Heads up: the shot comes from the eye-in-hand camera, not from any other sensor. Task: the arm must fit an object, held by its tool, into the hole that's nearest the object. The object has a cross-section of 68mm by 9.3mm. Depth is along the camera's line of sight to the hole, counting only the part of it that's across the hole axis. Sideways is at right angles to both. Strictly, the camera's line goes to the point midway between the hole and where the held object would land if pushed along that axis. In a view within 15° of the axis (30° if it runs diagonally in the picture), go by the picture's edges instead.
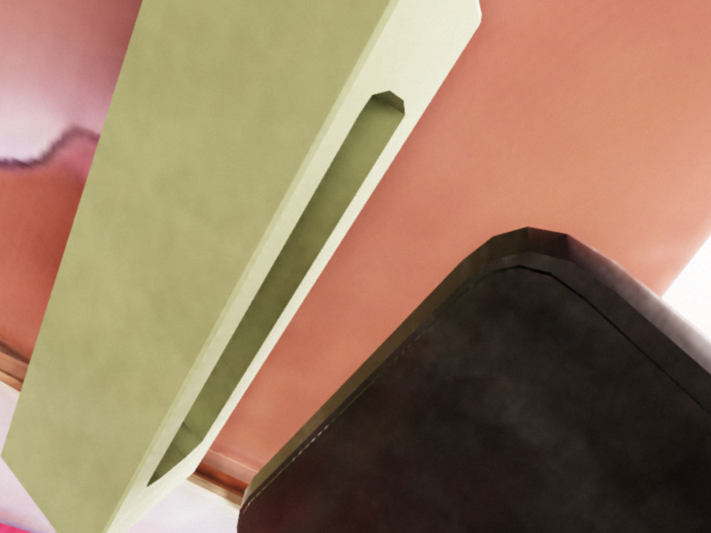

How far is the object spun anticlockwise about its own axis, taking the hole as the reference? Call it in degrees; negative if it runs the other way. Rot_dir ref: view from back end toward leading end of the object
+3
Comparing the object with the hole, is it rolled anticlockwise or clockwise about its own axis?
anticlockwise
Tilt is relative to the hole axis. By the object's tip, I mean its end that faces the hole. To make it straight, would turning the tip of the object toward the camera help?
Yes
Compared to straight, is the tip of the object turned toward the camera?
No
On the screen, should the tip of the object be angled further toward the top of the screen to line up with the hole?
No
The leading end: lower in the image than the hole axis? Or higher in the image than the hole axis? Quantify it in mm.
higher, 1.6 mm
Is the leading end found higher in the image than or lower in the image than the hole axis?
higher
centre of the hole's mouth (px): [258, 325]
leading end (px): [345, 388]
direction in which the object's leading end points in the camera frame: [-0.52, -0.70, 0.49]
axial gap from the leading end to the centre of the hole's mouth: 15.0 mm
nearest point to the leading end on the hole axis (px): [337, 397]
